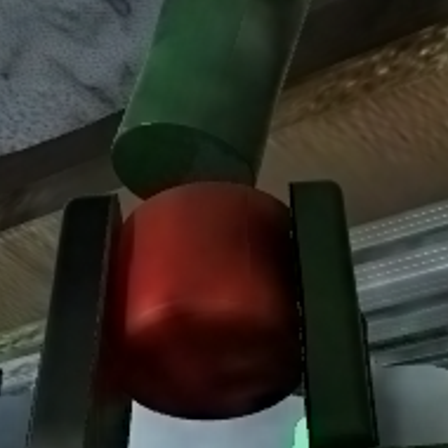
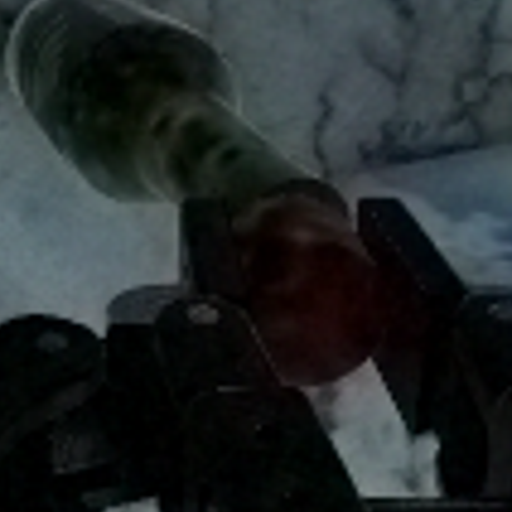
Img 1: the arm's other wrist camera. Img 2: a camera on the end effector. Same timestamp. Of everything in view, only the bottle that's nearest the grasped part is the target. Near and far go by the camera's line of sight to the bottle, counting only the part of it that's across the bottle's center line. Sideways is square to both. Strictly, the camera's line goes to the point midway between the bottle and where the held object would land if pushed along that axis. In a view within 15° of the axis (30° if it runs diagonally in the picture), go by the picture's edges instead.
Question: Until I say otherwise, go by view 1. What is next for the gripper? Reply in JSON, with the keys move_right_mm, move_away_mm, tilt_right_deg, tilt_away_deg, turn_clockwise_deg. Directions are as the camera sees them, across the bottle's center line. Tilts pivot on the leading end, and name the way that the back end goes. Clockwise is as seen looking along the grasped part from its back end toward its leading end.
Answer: {"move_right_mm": -6.7, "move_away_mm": 2.2, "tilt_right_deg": -12, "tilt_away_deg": 8, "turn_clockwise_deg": 0}
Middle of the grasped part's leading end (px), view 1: (212,243)
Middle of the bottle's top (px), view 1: (182,172)
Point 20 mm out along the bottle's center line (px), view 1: (143,297)
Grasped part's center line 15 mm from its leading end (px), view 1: (212,343)
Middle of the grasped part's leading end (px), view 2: (286,263)
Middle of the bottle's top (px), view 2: (297,234)
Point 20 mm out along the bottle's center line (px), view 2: (350,278)
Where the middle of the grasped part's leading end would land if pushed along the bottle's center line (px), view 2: (260,240)
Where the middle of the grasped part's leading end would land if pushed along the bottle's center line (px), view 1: (230,177)
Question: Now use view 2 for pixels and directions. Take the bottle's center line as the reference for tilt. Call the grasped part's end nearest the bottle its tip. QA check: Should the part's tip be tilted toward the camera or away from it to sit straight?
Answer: The tip should be tilted 8° toward the camera.
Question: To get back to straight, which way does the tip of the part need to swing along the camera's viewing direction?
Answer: Toward the camera
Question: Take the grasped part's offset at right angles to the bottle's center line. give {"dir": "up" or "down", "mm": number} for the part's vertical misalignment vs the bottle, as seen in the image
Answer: {"dir": "down", "mm": 5}
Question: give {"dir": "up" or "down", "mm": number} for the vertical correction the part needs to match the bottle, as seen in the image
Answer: {"dir": "up", "mm": 5}
